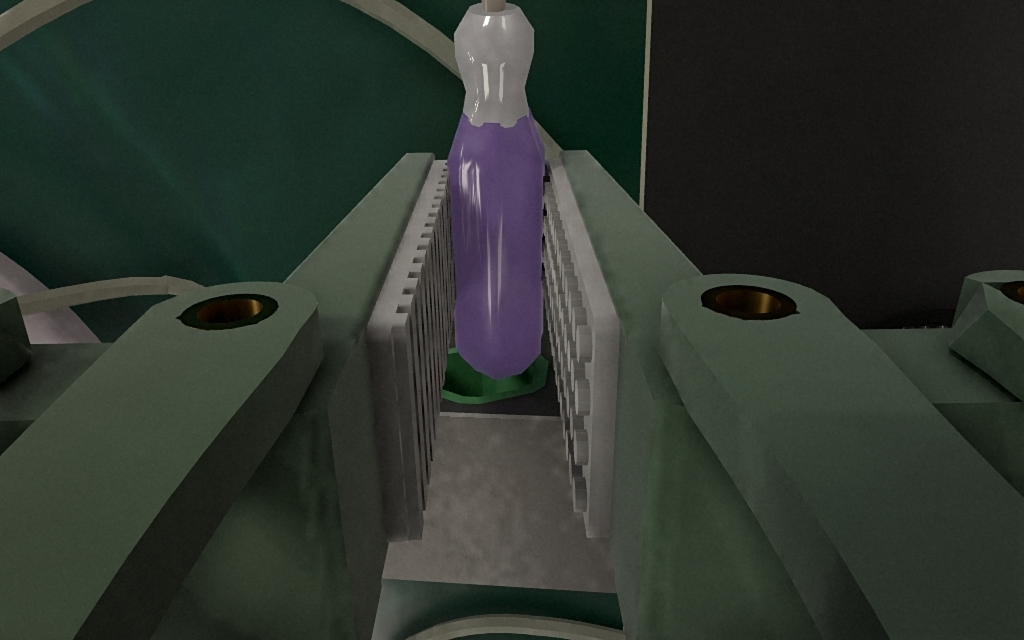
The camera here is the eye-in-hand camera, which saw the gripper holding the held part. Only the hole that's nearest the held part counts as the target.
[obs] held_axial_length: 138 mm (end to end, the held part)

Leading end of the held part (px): [500, 360]
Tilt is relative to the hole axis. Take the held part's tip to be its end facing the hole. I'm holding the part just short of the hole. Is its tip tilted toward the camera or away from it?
Away from the camera.
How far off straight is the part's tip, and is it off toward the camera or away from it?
16°, away from the camera
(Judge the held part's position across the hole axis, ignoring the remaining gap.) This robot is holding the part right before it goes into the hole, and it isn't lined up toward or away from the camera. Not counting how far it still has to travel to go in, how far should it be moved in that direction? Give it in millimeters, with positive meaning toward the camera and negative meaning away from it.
-0.9 mm
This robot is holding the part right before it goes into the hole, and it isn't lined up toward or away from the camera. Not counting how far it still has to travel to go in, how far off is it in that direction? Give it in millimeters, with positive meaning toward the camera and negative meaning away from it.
+0.9 mm
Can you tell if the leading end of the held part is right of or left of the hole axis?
Right
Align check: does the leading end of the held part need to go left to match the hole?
Yes
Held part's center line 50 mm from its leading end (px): [495, 96]
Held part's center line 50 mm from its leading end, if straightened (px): [494, 75]
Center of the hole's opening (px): [480, 370]
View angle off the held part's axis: 49°
